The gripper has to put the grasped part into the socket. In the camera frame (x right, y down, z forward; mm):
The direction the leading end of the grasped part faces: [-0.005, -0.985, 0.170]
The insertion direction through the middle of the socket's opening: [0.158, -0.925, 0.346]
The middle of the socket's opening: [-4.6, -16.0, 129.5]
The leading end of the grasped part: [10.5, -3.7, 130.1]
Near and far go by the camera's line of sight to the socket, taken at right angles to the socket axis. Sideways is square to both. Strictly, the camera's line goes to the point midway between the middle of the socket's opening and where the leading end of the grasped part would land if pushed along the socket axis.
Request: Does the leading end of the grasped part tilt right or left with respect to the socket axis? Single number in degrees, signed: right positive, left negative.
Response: -10

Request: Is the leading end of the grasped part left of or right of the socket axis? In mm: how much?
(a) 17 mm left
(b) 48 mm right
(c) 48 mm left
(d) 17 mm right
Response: d

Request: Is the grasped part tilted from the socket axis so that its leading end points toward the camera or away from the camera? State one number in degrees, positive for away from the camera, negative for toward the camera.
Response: -10

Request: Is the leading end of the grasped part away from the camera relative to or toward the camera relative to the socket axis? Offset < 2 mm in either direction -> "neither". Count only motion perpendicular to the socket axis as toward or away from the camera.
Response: away
